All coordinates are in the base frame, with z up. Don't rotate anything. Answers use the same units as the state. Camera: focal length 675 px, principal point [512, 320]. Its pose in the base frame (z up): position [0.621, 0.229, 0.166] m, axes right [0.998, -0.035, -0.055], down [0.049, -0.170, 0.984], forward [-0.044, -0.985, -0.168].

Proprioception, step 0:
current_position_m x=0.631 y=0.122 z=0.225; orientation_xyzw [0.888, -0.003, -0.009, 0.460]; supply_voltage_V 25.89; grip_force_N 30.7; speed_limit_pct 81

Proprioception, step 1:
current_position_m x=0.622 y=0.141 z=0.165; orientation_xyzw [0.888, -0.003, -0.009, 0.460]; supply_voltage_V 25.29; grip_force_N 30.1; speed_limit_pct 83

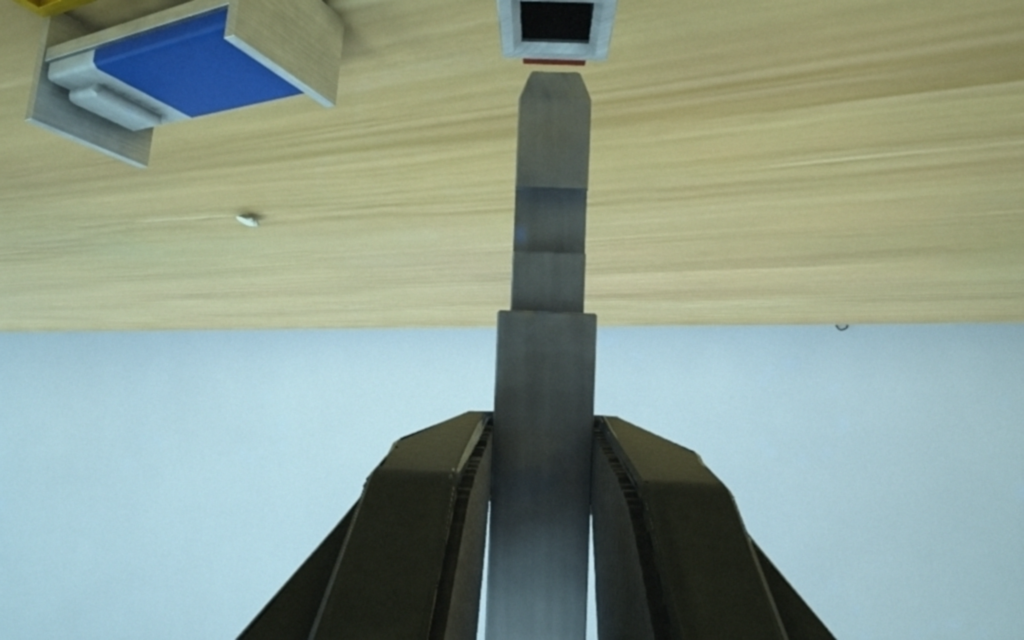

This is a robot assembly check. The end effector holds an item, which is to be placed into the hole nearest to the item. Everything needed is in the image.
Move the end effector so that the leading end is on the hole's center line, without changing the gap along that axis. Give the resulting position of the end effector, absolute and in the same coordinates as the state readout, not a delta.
x=0.622 y=0.141 z=0.165
